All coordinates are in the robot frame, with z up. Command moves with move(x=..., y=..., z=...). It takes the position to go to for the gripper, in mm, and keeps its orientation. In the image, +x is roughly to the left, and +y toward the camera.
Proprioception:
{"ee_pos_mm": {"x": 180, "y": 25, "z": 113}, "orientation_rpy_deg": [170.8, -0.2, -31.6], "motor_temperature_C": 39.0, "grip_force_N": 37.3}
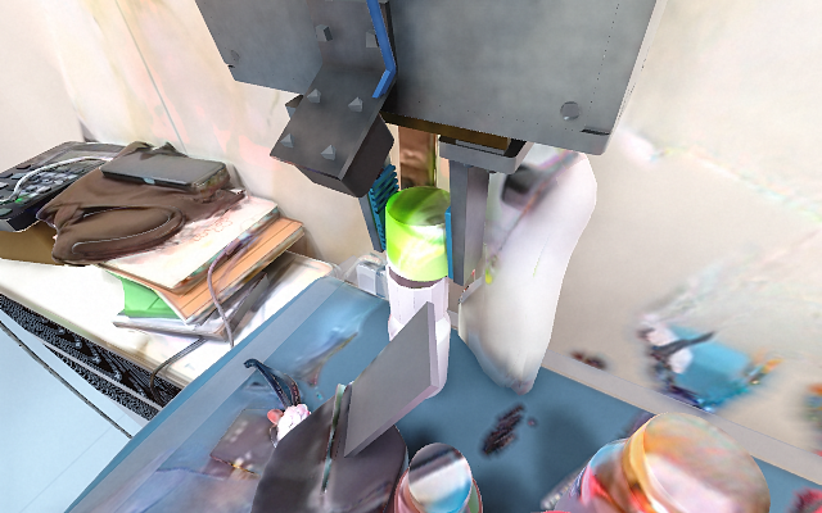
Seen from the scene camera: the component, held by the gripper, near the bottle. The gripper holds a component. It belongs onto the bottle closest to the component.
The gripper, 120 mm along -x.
move(x=60, y=25, z=113)

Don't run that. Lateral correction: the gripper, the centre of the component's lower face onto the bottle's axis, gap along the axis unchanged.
move(x=183, y=32, z=113)
